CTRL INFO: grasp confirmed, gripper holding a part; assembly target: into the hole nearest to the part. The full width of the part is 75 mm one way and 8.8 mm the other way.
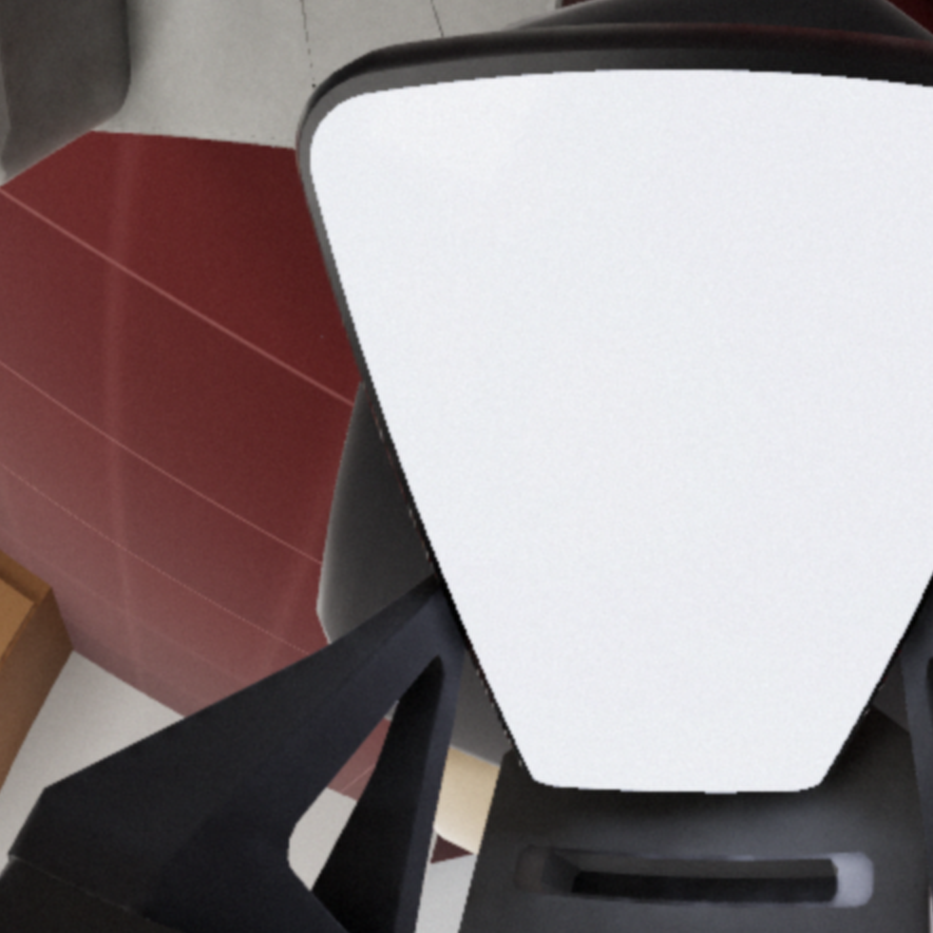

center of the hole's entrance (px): (681, 880)
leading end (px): (676, 779)
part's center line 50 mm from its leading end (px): (681, 694)
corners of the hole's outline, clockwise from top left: (546, 850), (837, 857), (836, 902), (538, 889)
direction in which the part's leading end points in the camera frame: [0.03, 0.71, 0.71]
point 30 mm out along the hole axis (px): (642, 848)
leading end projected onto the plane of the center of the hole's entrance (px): (686, 792)
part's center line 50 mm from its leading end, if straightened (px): (604, 686)
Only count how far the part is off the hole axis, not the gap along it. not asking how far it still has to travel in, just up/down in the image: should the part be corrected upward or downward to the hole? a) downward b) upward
a
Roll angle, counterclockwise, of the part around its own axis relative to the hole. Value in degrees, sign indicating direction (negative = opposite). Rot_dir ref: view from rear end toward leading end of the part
+5.2
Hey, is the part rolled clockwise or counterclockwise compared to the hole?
counterclockwise
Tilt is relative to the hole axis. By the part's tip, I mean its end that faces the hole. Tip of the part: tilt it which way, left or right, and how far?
17.3° to the right
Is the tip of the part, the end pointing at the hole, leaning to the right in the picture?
No
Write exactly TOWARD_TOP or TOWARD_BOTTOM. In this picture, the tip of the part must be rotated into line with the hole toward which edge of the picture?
TOWARD_BOTTOM
